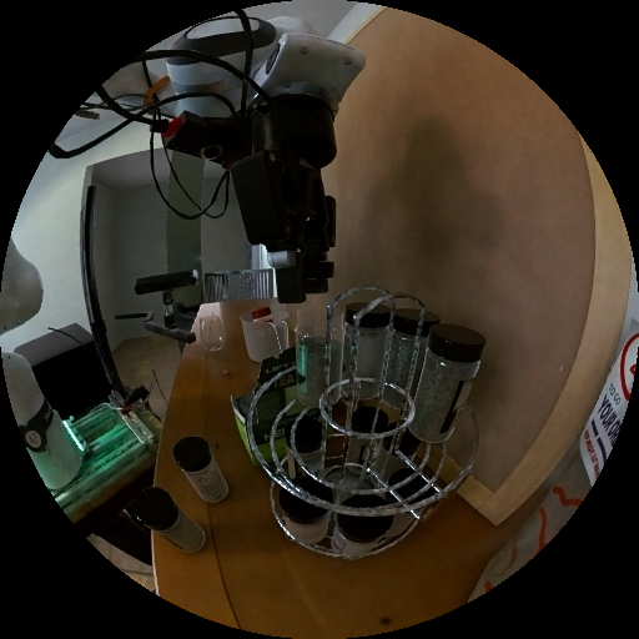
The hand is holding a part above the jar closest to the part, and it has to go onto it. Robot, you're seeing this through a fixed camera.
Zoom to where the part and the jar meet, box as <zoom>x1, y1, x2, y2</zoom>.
<zoom>240, 230, 370, 360</zoom>
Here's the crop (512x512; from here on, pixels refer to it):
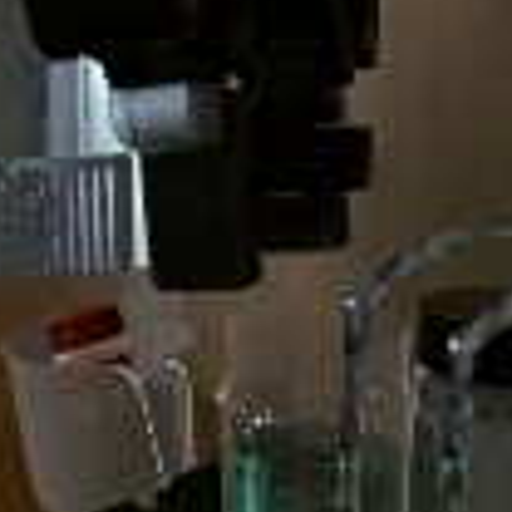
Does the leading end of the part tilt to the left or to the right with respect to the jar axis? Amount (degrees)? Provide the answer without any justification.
1° left
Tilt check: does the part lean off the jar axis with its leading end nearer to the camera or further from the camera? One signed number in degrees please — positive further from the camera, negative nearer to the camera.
0
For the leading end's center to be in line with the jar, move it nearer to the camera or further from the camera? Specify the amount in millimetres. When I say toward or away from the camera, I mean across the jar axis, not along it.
Hard to tell from this view: somewhere between 12.0 mm nearer and 2.0 mm further. A closer look or another angle would help.
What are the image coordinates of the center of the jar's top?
[317, 385]
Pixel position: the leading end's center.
[267, 182]
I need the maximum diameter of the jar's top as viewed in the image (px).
195
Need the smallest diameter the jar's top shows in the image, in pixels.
65
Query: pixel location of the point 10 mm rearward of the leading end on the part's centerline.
[268, 135]
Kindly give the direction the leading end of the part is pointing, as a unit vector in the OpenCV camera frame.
[-0.03, 0.95, 0.30]
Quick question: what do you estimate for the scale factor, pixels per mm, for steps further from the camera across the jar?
1.5
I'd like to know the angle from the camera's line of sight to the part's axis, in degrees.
84
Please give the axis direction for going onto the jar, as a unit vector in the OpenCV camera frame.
[-0.02, 0.95, 0.30]
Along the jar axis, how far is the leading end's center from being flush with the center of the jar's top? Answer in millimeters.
44.6 mm
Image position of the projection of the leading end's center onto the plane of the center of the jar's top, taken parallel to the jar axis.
[266, 382]
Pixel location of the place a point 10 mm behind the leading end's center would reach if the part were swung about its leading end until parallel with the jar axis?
[267, 135]
